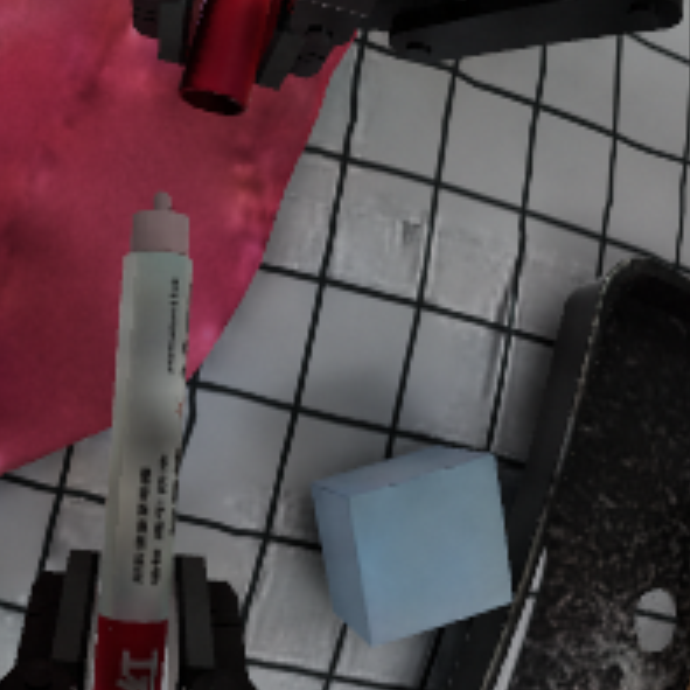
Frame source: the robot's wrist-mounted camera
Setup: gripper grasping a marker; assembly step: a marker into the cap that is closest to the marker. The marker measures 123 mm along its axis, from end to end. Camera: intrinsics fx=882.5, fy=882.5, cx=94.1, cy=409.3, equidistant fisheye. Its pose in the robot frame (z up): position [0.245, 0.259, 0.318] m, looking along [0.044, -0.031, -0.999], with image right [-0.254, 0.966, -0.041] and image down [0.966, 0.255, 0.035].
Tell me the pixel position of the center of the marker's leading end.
(162, 191)
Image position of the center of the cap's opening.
(212, 102)
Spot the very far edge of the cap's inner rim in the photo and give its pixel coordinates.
(209, 111)
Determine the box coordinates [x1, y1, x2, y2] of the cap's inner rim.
[182, 90, 242, 114]
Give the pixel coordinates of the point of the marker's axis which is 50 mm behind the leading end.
(147, 418)
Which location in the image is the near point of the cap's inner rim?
(215, 93)
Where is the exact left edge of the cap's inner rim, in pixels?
(182, 94)
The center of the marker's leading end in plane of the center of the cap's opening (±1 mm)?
No
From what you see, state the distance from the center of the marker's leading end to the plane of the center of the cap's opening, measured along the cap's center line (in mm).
23.0 mm
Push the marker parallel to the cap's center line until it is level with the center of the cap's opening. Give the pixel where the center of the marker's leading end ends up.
(187, 96)
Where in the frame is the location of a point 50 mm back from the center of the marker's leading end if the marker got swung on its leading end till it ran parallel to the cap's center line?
(104, 410)
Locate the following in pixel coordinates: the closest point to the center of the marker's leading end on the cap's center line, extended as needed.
(187, 197)
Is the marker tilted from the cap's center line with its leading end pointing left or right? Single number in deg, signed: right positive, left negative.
-11
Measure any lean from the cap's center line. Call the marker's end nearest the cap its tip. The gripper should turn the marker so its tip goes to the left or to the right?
So the tip goes to the right.
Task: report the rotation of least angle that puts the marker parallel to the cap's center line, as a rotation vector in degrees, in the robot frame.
[0, 4, -11]
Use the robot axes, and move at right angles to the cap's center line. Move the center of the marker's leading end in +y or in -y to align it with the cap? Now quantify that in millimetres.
+y, 5.8 mm
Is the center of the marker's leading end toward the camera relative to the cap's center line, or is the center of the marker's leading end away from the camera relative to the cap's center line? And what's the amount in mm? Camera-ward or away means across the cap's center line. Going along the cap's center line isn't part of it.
Unclear from this view: probably between 8.0 mm toward and 3.0 mm away. A closer look or another angle would help.
